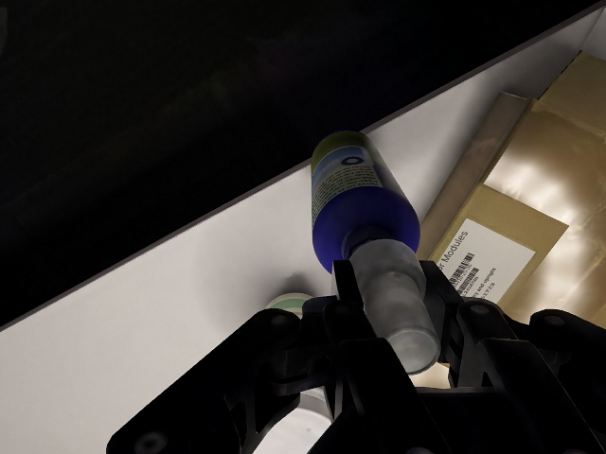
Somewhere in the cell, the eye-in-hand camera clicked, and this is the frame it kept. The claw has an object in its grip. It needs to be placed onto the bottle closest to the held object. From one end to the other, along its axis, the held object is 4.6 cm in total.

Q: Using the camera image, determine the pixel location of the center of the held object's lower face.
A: x=382, y=271
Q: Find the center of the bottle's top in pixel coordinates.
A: x=373, y=261
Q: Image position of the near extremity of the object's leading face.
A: x=372, y=240
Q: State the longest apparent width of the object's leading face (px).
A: 74 px
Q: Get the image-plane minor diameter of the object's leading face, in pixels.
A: 62 px
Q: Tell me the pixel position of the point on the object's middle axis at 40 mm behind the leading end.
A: x=405, y=340
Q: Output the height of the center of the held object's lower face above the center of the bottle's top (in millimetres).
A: 12.7 mm
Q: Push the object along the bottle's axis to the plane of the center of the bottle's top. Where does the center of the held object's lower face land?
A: x=377, y=255
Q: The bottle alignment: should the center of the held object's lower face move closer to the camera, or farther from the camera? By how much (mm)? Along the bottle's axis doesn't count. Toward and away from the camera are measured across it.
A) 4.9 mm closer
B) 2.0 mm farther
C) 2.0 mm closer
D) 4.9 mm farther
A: B
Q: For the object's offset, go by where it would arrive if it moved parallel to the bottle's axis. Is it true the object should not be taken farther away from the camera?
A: No
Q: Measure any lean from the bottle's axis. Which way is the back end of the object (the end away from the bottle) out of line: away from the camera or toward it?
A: Away from the camera
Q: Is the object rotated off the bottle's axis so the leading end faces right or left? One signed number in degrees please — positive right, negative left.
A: 0
